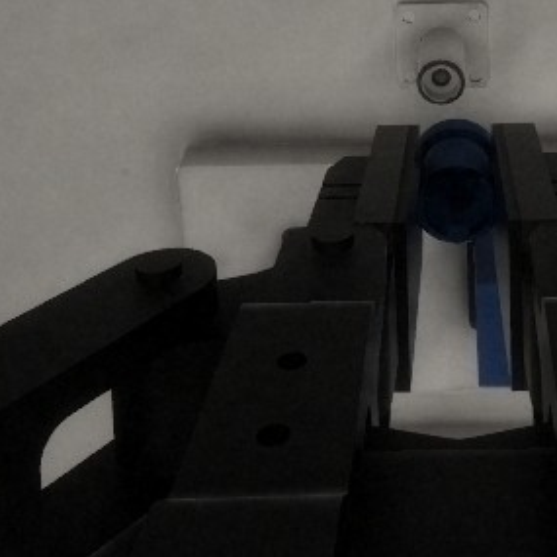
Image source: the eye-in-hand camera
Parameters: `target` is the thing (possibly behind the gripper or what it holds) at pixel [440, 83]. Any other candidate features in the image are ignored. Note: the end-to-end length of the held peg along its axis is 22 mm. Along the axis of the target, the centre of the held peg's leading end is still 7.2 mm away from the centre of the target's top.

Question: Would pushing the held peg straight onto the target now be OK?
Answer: Not yet. Move the held peg 3 mm left and 10 mm closer to the camera. Then guide it straight on.
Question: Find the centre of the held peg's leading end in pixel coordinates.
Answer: [456, 156]
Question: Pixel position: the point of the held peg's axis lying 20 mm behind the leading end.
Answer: [457, 225]
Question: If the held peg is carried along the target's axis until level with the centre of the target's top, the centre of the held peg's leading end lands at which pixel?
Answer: [455, 134]
